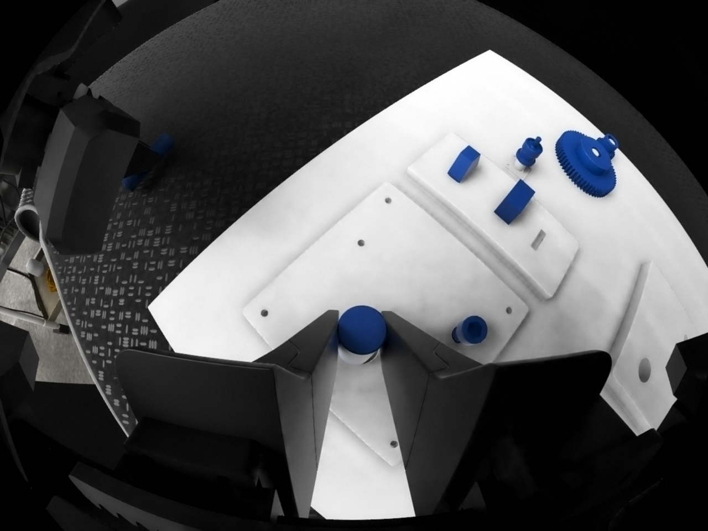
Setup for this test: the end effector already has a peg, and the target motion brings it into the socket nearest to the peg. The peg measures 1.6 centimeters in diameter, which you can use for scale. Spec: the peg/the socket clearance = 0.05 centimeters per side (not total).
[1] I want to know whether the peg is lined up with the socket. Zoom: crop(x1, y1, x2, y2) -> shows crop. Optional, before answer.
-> crop(310, 300, 410, 400)
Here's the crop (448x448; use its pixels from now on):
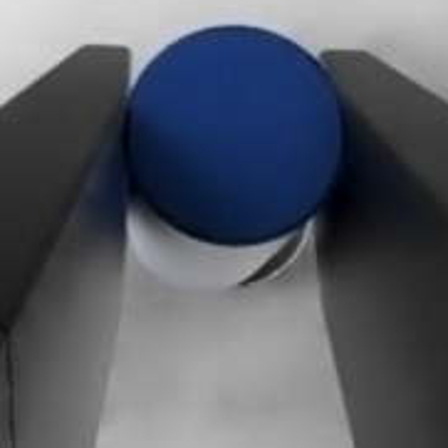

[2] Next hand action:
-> Tilt the peg's tail end 2° left and 4° down in the image, pivoting on its lower end. Move the peg 3.3 mm right and 1.4 mm up in the image. Then slide it straight in.
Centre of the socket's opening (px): (233, 205)
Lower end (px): (202, 217)
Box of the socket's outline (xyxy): [152, 127, 313, 285]
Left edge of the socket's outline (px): (152, 205)
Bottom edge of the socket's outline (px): (233, 286)
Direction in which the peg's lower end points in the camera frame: [-0.04, 0.39, 0.92]
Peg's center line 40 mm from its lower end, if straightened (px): (205, 192)
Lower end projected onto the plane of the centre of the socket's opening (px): (202, 218)
